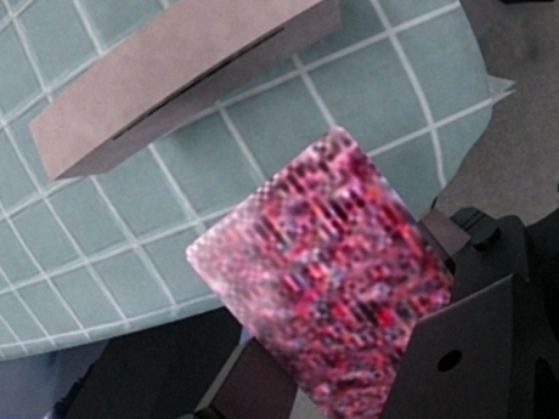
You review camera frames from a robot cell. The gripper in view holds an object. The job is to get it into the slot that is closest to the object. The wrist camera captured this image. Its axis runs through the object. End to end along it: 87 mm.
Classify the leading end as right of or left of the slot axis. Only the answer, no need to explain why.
Right
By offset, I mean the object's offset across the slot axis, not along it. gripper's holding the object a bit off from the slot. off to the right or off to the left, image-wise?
to the right
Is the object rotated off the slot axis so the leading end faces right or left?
Left
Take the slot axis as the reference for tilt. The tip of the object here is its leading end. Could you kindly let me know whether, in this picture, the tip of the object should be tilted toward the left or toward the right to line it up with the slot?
The tip should be tilted toward the right.
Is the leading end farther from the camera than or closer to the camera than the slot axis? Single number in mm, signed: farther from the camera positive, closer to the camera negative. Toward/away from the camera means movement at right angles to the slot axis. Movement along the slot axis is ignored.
3.2
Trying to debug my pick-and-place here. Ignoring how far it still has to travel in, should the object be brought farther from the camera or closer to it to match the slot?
Closer
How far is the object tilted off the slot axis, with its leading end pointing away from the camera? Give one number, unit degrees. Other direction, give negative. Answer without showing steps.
0.3
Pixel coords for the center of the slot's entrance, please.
(190, 86)
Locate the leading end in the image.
(254, 191)
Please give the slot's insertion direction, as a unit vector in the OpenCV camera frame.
[-0.46, -0.88, 0.06]
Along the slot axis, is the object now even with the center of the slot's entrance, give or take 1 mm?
No
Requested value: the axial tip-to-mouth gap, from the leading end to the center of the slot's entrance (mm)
32.5
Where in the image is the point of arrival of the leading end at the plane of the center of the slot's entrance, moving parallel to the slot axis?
(199, 86)
